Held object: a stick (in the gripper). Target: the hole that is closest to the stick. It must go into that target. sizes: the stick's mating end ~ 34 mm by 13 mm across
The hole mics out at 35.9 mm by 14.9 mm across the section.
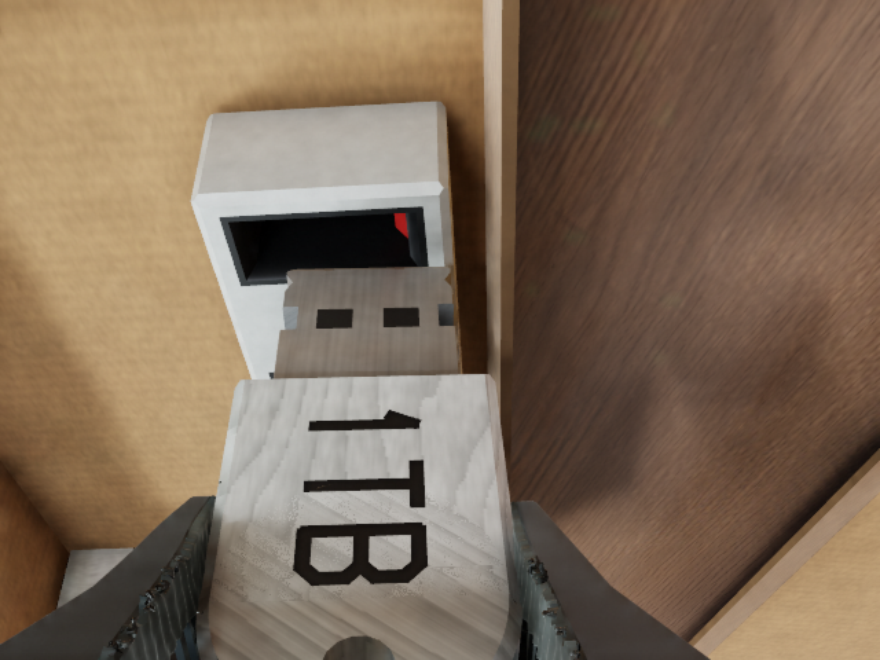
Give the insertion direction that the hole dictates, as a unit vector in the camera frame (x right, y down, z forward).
[-0.02, -0.78, 0.63]
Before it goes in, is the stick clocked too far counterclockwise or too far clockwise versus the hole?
clockwise
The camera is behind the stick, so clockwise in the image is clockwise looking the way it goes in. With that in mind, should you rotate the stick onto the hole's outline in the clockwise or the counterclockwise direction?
Rotate it in the counterclockwise direction.
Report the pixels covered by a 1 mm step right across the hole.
4.6
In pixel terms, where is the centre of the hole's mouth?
(328, 248)
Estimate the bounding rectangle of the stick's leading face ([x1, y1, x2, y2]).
[289, 263, 449, 313]
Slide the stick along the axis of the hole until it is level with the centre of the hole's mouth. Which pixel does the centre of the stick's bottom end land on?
(371, 254)
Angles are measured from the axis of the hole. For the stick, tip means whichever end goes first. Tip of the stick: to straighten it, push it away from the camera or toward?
Toward
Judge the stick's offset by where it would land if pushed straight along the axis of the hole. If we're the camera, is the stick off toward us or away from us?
away from us
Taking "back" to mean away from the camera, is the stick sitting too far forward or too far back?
too far back
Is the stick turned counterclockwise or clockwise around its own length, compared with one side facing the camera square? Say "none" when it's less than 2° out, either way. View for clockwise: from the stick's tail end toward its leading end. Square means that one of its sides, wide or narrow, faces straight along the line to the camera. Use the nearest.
counterclockwise
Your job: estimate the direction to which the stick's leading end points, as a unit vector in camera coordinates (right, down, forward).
[-0.04, -0.64, 0.77]
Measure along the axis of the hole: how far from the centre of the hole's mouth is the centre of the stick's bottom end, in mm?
9.9 mm
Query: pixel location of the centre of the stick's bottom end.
(370, 288)
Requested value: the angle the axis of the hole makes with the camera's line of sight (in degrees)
47
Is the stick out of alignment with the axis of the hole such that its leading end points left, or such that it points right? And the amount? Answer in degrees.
0°
